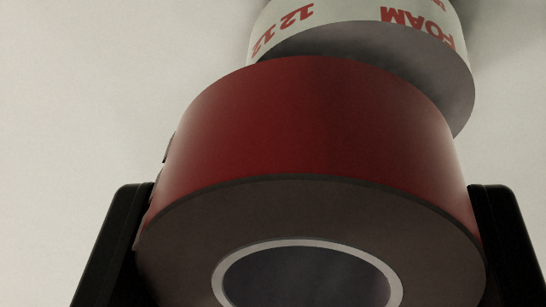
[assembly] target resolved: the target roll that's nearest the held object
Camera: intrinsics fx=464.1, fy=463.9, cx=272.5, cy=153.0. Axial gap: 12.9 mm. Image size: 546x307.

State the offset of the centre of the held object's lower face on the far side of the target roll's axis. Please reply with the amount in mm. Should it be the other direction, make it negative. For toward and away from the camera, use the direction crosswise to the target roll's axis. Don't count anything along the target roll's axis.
2.3

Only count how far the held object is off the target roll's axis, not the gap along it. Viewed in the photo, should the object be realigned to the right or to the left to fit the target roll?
Right

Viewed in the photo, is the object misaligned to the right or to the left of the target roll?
Left

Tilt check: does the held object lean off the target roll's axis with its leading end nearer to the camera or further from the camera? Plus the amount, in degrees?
Further, 9.5 deg

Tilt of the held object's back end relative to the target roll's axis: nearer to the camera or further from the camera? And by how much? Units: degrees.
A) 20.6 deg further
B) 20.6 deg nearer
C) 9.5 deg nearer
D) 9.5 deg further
C

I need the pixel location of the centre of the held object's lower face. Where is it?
(308, 171)

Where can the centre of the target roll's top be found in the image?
(353, 112)

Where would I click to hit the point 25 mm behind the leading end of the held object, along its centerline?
(303, 289)

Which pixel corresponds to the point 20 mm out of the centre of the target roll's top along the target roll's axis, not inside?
(355, 198)

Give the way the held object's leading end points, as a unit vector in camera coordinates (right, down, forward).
[0.08, -0.70, 0.70]

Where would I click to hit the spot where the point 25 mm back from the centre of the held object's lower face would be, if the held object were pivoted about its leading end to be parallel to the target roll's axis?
(302, 300)

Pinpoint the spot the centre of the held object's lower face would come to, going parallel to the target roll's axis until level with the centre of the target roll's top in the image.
(310, 119)
